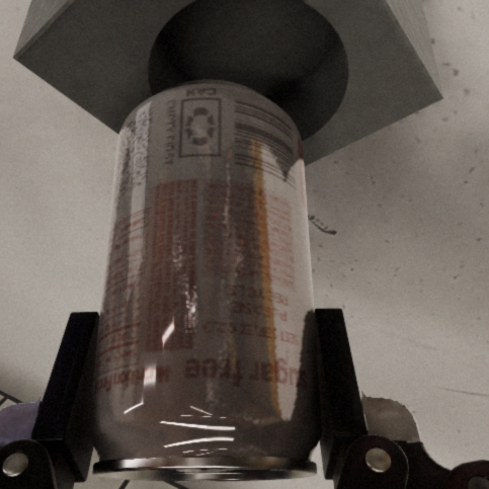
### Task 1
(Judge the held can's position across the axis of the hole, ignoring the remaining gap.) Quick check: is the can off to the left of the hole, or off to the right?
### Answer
It's off to the left.
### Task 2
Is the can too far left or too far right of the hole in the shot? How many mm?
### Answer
Left, 10.6 mm
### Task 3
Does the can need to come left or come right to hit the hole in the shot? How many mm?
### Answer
Right, 10.6 mm
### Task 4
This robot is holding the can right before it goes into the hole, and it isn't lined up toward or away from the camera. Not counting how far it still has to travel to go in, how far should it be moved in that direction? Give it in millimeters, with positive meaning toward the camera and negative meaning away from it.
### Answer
+17.4 mm
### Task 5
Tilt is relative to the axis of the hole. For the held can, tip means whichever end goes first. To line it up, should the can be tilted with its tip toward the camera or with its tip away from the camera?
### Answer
Tilt it 4° with its tip away from the camera.
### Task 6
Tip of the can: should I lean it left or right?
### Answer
Right.
